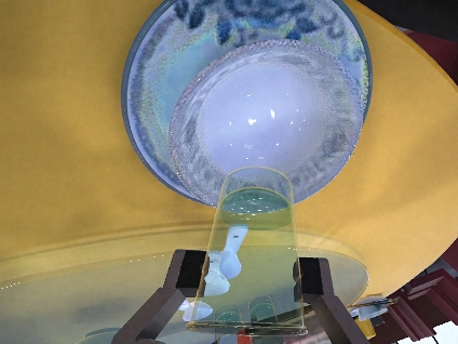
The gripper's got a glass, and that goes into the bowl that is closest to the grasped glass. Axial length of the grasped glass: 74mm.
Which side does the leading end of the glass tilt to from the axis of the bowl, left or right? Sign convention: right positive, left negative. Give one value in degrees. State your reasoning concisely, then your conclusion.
Leading end at (258, 184)
50 mm back along its center line: (252, 272)
If it were straight, that would be at (283, 261)
The difference has a component of 35.5 px left
At about 2.13 px/mm, that's 35.5 / 2.13 = 16.7 mm
Its back end leans asin(16.7 / 50) = 20° that way, so its leading end points right
Answer: 20

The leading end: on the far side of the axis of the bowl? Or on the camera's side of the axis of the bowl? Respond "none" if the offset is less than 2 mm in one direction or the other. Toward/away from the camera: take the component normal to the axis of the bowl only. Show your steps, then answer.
Leading end at (258, 184), bowl at (274, 153)
Gap along the axis ≈ 7.1 mm
Pushed straight in, it lands at (255, 176)
Its miss has a component of 14.6 px away from the camera
Scale that way ≈ 1.21 px/mm
Offset = 14.6 / 1.21 = 12.1 mm
Answer: Far side

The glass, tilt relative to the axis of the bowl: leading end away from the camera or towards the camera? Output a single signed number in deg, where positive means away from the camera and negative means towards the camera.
-9
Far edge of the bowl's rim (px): (291, 204)
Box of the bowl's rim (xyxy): [174, 47, 360, 212]
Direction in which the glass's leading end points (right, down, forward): [0.03, -0.85, 0.53]
